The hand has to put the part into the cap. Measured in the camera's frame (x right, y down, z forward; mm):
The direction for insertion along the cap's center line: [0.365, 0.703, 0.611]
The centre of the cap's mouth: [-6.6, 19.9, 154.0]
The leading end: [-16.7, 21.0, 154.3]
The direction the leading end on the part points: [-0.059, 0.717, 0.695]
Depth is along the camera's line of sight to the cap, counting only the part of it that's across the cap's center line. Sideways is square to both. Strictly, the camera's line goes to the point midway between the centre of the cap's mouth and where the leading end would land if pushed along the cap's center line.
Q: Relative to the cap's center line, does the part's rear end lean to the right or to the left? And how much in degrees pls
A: right, 20.3°
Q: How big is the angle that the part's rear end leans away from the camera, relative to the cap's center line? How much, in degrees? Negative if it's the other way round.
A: -14.8
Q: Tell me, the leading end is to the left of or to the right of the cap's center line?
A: left
